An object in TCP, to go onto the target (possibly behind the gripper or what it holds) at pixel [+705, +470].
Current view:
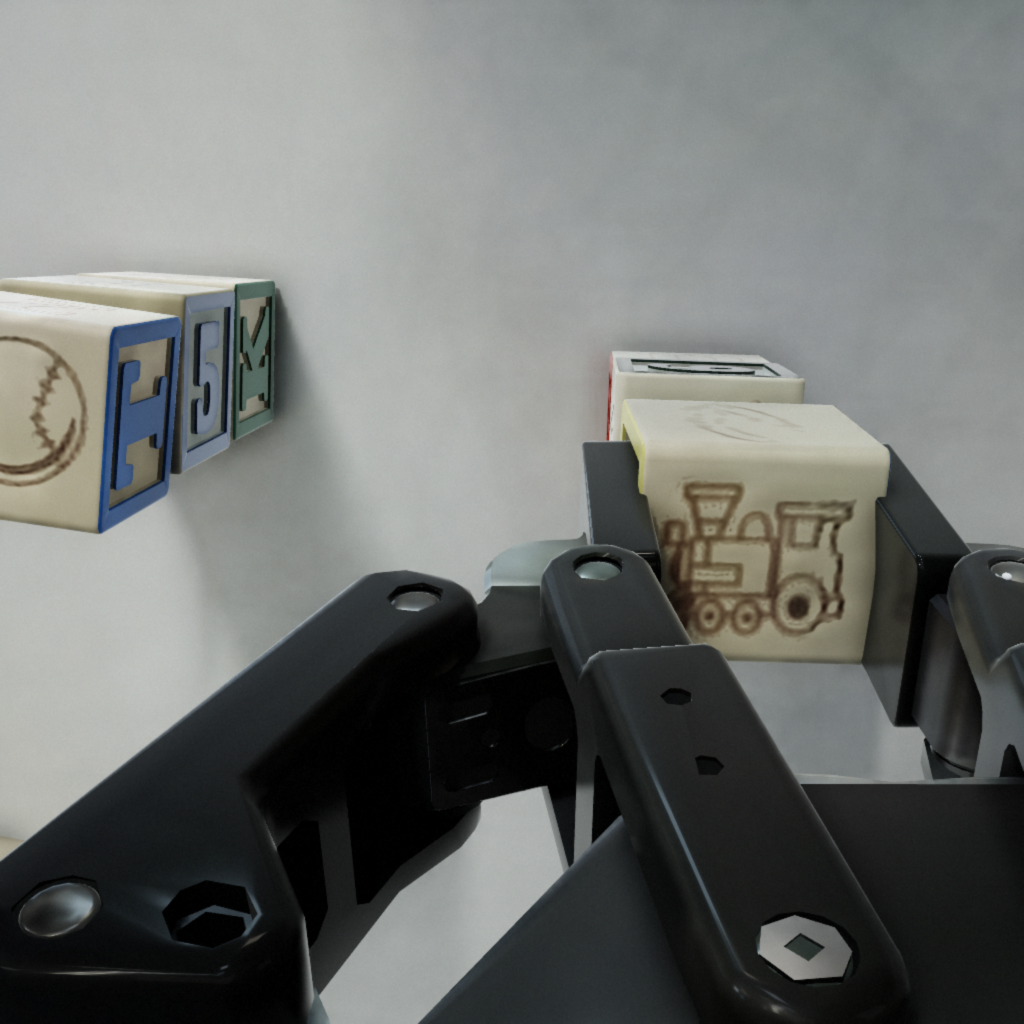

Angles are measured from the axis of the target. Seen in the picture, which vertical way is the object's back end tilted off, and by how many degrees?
Down, 5°
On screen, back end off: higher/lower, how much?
Lower, 5°
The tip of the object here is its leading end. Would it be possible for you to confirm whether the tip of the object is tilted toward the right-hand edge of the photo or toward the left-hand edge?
It is tilted toward the left-hand edge.
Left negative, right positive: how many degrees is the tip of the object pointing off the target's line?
-4°
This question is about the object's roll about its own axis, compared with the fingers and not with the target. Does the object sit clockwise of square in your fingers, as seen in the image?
Yes
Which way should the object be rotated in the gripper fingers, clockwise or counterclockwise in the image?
Counterclockwise
